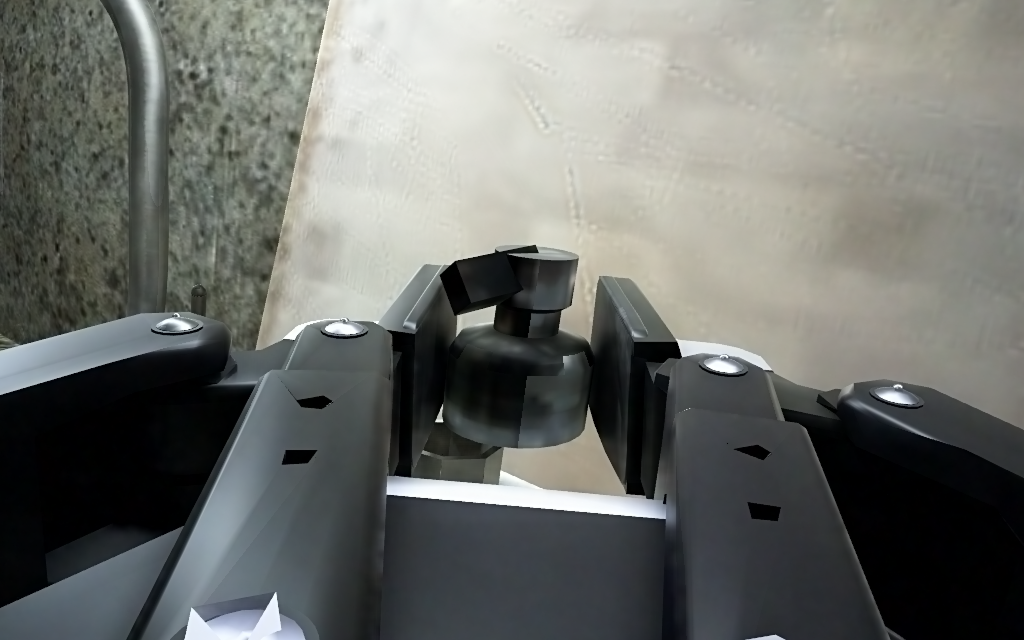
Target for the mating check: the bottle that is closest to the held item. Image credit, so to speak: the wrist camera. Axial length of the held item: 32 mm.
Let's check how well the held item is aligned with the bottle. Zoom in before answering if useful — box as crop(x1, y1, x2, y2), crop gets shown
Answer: crop(340, 150, 750, 560)
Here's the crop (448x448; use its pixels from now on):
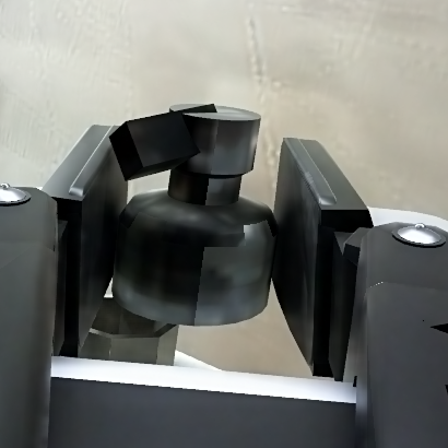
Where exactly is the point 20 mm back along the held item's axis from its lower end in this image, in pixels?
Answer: [206, 176]
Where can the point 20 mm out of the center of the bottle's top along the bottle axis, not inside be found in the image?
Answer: [133, 194]
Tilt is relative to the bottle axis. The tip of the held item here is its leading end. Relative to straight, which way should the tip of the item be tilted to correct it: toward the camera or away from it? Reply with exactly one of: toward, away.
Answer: toward
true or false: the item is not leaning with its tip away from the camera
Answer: false
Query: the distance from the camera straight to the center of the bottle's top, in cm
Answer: 13.0 cm
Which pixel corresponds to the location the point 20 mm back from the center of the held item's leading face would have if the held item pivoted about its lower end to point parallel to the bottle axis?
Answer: [207, 175]
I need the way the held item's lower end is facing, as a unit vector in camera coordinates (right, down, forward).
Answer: [-0.13, 0.96, 0.24]
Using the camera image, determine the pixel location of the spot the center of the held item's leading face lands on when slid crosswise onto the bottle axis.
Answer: [121, 288]
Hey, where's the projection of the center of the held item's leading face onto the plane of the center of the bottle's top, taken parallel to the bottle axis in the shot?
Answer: [186, 323]
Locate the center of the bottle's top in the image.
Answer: [118, 314]
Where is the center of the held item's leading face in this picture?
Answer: [189, 296]
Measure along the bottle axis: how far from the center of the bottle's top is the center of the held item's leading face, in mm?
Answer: 4.5 mm
